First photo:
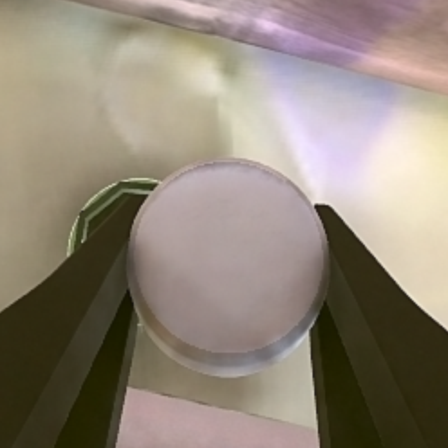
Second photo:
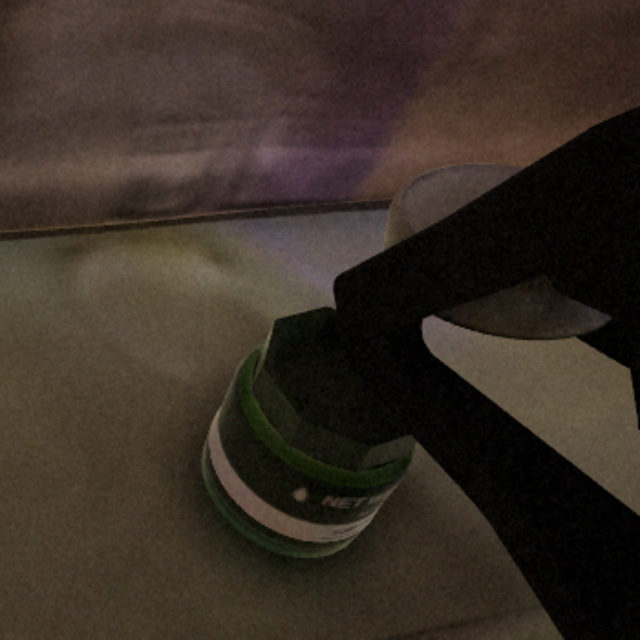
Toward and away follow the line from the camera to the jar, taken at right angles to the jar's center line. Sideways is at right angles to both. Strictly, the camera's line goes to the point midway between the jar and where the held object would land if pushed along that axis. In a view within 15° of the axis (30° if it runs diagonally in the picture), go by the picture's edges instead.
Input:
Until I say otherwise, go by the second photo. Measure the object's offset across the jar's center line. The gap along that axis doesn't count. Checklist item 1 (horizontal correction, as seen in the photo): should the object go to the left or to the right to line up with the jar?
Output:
Left

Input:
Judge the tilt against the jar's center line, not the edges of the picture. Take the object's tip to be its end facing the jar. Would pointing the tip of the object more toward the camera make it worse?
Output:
Yes

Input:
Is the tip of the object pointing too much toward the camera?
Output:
Yes

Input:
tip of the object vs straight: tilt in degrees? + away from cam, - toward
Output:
-2°

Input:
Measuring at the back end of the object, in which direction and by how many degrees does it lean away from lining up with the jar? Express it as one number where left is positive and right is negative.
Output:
+17°

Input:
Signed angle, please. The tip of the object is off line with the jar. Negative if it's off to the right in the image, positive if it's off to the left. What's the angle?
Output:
-17°

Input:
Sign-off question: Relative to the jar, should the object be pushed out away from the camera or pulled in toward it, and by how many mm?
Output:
In toward the camera, 12 mm

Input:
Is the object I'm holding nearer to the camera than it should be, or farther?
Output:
It's farther than it should be.
